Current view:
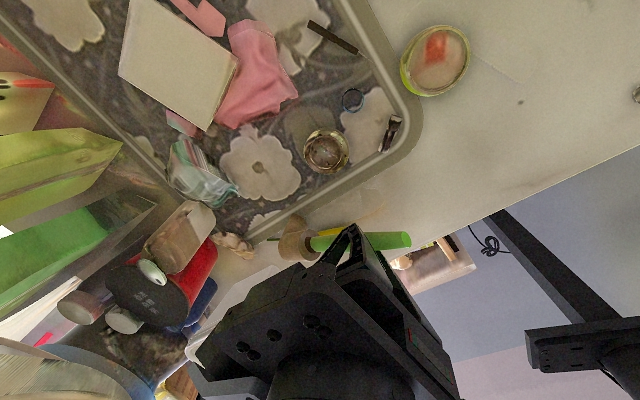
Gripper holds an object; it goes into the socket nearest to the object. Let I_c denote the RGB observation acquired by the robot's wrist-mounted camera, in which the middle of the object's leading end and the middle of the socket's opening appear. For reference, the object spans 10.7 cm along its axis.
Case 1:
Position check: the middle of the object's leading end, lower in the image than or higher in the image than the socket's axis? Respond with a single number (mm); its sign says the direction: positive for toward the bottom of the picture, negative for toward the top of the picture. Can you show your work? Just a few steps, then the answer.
Leading end at (314, 244), socket at (310, 245)
Gap along the axis ≈ 5.0 mm
Pushed straight in, it lands at (311, 245)
Its miss has a component of 0.1 px toward the bottom of the picture
Scale that way ≈ 1.04 px/mm
Offset = 0.1 / 1.04 = 0.1 mm
So: 0.1
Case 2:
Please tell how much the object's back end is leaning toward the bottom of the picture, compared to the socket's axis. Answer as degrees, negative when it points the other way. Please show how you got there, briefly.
Leading end at (314, 244)
50 mm back along its center line: (346, 242)
If it were straight, that would be at (352, 240)
The difference has a component of 1.5 px toward the bottom of the picture
At about 1.27 px/mm, that's 1.5 / 1.27 = 1.2 mm
Its back end leans asin(1.2 / 50) = 1° that way, so its leading end points toward the top of the picture
So: 1
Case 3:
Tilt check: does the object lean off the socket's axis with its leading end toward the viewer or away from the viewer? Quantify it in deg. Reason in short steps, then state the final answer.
If it were straight, the object would be seen about 38° from end-on
It's seen about 31° from end-on
Its back end leans 38 - 31 = 7° toward the viewer, so its leading end points away from the viewer
So: 7° away
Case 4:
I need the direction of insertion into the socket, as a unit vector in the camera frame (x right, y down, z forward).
[-0.64, 0.20, 0.75]
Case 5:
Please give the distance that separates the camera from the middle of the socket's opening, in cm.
24.0 cm
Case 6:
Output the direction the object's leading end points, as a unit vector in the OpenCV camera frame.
[-0.54, 0.18, 0.82]
